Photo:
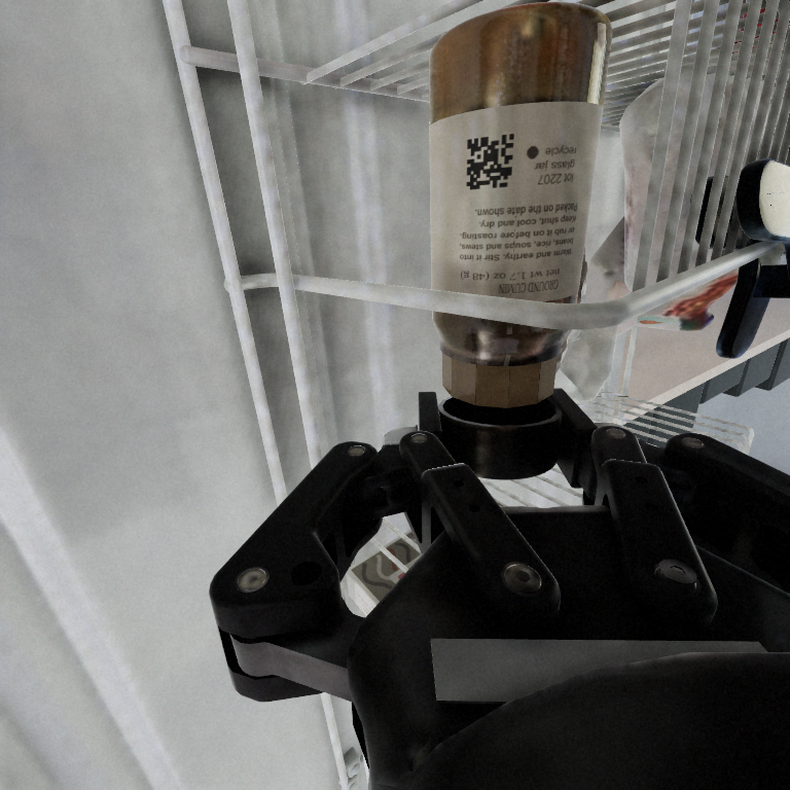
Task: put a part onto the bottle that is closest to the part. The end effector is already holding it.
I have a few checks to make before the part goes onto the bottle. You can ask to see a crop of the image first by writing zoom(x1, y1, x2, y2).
zoom(380, 300, 620, 540)
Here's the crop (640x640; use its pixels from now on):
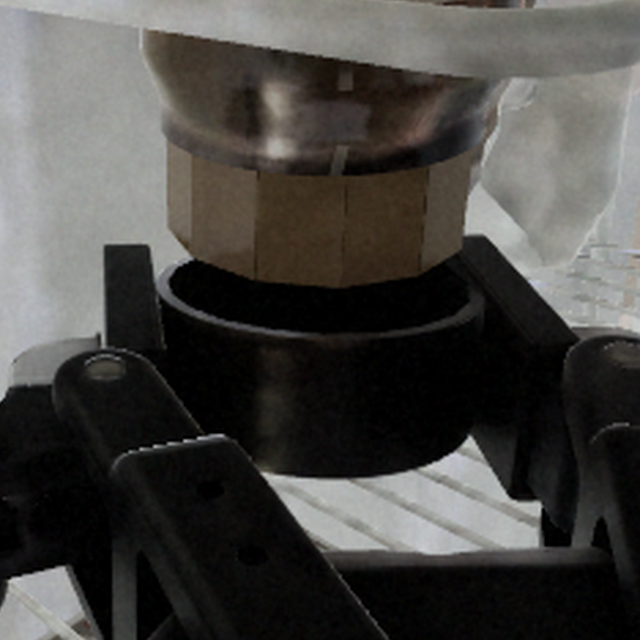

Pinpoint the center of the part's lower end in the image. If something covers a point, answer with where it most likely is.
(314, 283)

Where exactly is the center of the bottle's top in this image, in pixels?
(312, 224)

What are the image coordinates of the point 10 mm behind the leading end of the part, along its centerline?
(311, 351)

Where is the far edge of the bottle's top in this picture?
(315, 173)

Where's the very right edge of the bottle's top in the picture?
(465, 229)

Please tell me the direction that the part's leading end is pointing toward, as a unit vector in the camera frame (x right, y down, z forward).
[-0.03, -0.96, -0.27]

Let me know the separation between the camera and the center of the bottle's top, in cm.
15.2 cm

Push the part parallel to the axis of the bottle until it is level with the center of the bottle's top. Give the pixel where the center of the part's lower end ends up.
(317, 224)

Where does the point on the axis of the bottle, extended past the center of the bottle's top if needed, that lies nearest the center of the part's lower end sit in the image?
(310, 283)

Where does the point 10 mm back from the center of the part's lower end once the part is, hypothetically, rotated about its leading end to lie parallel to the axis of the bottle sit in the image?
(311, 347)

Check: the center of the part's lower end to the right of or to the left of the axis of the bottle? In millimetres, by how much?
0.5 mm right

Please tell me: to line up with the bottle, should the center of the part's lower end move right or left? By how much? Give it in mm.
0.5 mm left

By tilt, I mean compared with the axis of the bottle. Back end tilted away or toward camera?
toward
